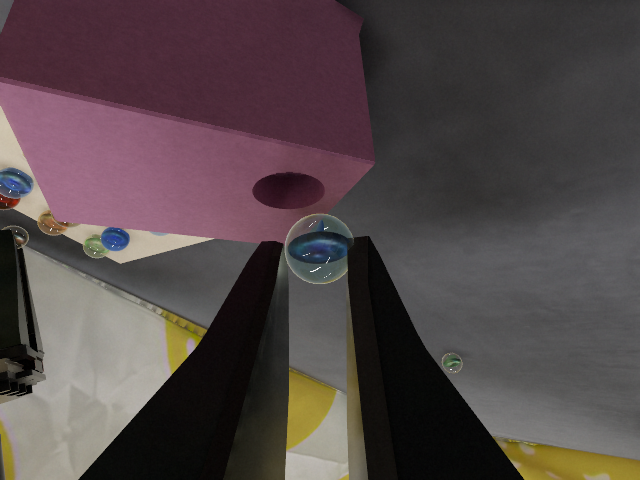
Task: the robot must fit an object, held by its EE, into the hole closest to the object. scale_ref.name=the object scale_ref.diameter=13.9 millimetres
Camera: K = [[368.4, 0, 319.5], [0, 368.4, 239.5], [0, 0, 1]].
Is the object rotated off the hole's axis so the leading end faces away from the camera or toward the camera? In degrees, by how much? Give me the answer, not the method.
Away, 9°
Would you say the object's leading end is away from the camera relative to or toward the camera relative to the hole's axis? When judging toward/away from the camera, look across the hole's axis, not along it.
Away
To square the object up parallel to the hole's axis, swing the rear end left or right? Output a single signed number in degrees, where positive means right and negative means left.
0
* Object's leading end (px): (318, 220)
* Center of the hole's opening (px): (289, 192)
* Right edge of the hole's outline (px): (325, 191)
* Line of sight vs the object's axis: 55°
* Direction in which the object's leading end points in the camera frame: [-0.06, -0.85, 0.53]
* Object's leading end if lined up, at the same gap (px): (289, 211)
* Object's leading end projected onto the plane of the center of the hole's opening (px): (317, 201)
